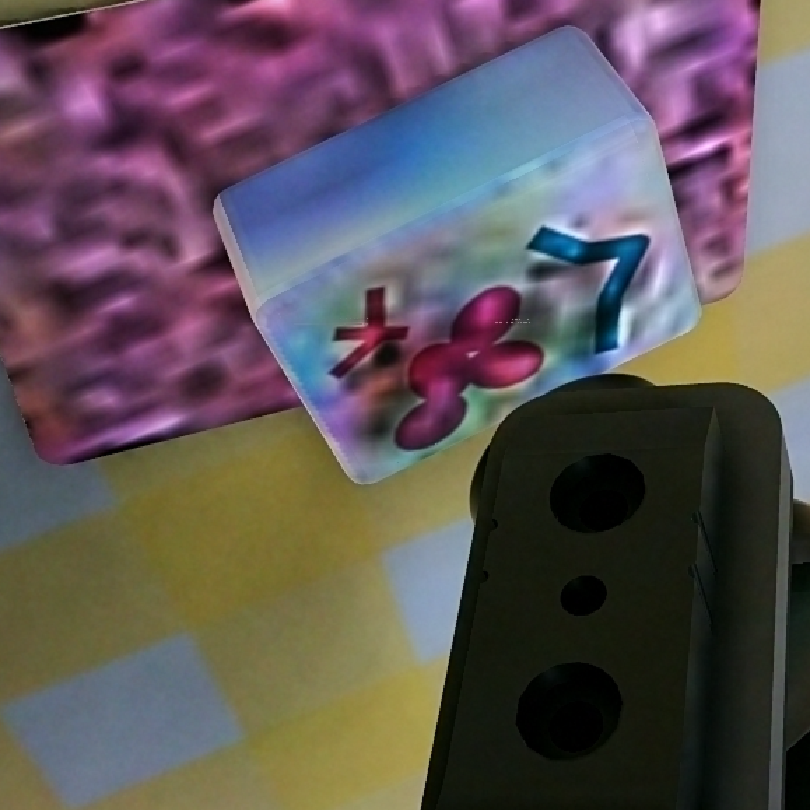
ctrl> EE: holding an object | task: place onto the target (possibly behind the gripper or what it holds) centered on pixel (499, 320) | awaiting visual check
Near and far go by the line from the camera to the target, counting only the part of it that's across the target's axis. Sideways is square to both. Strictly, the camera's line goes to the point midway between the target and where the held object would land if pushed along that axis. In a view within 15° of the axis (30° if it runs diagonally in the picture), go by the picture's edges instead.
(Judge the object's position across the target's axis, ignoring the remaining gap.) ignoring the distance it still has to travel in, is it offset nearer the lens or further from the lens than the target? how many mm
nearer the lens, 0.6 mm

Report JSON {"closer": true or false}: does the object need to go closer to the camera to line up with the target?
{"closer": false}

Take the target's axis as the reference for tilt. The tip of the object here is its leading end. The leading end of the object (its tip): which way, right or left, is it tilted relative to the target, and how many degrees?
Left, 4.2°

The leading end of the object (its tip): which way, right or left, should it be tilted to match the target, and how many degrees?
Right, 4.2°
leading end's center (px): (571, 461)
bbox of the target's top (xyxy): [248, 117, 713, 500]
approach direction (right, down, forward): [-0.36, -0.63, 0.69]
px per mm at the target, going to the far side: 7.1
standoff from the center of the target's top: 21.0 mm
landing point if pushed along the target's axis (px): (493, 319)
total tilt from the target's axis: 4.2°
